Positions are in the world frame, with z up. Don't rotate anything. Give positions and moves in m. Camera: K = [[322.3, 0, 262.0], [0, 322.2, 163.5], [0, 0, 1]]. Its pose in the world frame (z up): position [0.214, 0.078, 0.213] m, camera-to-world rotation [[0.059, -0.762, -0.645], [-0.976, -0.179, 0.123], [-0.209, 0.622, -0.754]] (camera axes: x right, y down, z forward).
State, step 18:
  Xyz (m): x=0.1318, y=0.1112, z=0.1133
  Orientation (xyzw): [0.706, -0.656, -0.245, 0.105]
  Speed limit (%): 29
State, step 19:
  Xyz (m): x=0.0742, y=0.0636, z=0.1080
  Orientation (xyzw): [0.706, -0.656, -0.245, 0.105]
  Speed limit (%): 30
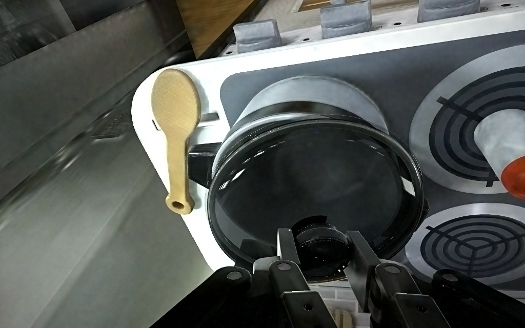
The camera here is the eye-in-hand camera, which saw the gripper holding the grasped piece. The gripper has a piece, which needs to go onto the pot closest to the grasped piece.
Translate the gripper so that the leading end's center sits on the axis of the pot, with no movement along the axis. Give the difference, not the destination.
x=-0.0185, y=0.0067, z=0.0000

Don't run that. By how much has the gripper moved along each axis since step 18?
x=-0.0576, y=-0.0476, z=-0.0053
